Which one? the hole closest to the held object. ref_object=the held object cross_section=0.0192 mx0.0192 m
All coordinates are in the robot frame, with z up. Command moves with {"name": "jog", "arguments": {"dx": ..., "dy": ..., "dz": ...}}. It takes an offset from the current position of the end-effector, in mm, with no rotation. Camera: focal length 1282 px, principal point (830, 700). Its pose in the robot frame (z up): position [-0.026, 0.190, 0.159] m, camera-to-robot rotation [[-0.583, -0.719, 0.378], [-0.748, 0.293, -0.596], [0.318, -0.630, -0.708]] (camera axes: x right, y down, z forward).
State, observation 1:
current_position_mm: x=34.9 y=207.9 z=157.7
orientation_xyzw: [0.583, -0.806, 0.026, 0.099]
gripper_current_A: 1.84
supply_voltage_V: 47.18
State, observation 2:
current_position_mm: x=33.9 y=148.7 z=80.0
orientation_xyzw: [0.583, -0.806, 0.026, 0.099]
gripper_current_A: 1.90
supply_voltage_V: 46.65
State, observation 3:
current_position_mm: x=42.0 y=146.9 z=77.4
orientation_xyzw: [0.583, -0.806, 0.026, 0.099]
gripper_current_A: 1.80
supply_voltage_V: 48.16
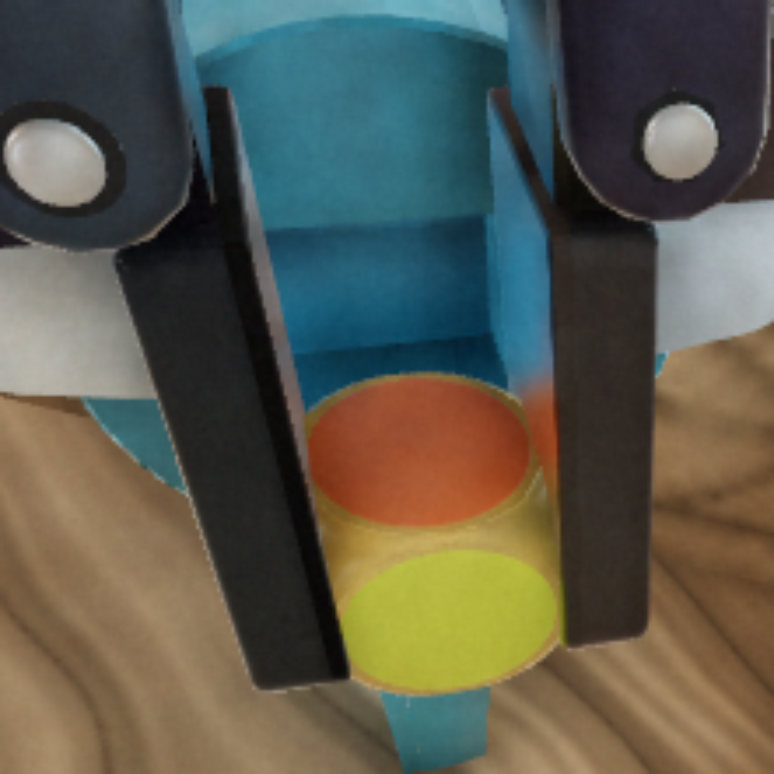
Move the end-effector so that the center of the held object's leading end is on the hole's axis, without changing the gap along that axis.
{"name": "jog", "arguments": {"dx": -0.6, "dy": -2.4, "dz": -0.3}}
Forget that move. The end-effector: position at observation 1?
x=34.9 y=207.9 z=157.7
